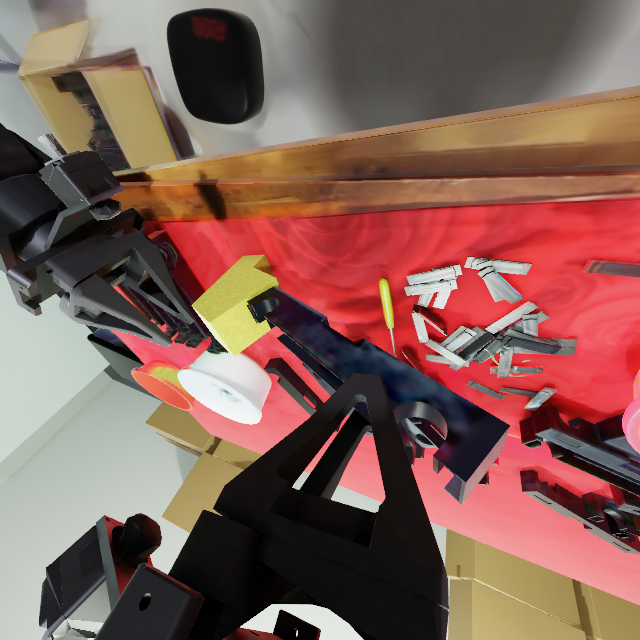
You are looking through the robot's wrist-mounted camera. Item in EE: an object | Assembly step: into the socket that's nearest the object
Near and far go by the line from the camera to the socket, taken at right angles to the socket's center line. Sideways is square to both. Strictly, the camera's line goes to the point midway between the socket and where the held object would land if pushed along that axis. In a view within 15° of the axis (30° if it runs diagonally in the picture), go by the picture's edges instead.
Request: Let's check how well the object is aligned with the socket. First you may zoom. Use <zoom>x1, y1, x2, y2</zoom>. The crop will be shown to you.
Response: <zoom>190, 240, 340, 390</zoom>
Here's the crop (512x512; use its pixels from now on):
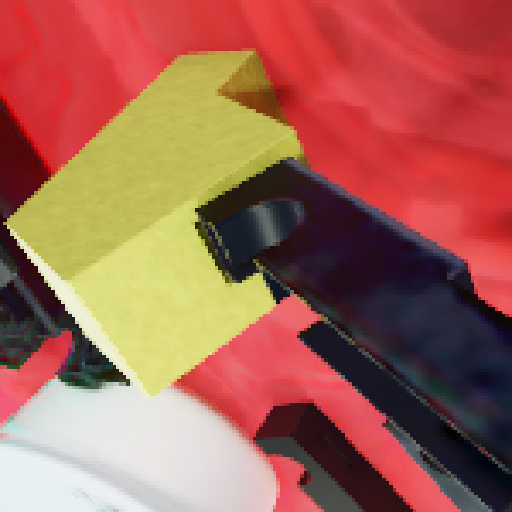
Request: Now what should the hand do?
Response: Tilt the object's back end 3 degrees toward the top of the picture and 4 degrees to the far side, pivoting on its leading end. Roll it 2 degrees counterclockwise, as seen from its back end. Move the object 2 mm toward the bottom of the picture and 3 mm to the far side. Then guide it straight in.
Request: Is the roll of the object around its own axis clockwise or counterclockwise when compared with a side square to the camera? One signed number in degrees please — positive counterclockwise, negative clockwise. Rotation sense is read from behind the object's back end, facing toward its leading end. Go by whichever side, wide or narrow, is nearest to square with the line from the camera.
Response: -25
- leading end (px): [257, 215]
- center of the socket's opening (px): [256, 224]
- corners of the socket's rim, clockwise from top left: [192, 223], [284, 161], [313, 225], [228, 287]
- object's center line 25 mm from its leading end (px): [302, 247]
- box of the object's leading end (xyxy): [193, 155, 315, 274]
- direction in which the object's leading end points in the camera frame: [-0.58, -0.37, 0.72]
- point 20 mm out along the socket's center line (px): [296, 249]
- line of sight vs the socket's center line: 36 degrees
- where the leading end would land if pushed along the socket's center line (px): [252, 212]
